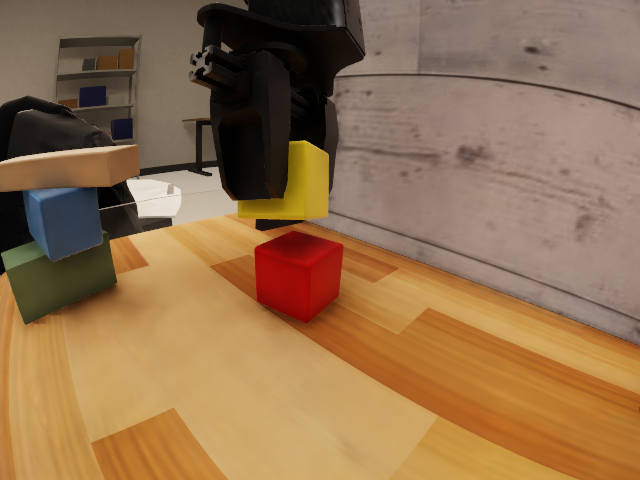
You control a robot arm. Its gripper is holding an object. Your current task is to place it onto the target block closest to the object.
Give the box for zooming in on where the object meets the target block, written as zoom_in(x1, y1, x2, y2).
zoom_in(190, 90, 400, 300)
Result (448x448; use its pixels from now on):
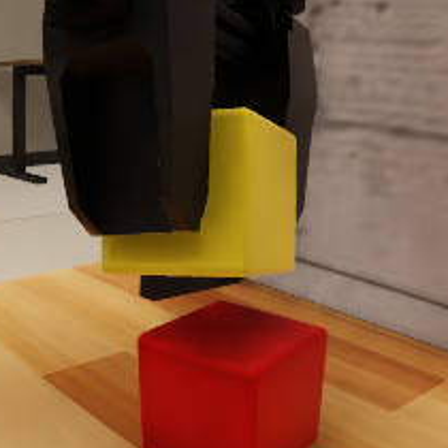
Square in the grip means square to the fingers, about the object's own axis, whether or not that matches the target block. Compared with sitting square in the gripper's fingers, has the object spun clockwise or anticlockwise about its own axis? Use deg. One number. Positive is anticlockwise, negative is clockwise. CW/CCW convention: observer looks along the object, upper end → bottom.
6
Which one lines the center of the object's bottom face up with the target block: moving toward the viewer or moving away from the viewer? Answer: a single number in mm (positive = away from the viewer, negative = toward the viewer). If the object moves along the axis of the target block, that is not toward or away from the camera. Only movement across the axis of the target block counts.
2.0
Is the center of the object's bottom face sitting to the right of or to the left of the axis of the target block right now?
Left
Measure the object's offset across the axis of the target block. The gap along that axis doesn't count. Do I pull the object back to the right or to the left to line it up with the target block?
right
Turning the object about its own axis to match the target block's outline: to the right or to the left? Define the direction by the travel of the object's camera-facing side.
Left
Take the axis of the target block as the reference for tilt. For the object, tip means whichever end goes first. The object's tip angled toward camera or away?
toward
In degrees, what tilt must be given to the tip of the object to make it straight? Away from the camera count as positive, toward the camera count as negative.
+15°
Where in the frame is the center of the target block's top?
[235, 329]
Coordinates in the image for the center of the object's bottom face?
[203, 273]
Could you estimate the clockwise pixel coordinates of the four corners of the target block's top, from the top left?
[134, 333], [220, 296], [331, 326], [255, 373]
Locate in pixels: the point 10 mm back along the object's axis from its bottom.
[203, 222]
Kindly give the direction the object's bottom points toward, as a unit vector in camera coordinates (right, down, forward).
[-0.01, 0.99, 0.11]
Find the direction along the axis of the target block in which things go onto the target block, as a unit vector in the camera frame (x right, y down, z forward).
[-0.06, 0.93, 0.35]
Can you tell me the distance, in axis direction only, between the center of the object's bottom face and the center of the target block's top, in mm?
12.6
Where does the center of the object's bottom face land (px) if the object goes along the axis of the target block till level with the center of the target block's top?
[201, 332]
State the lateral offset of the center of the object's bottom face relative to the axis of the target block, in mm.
7.2
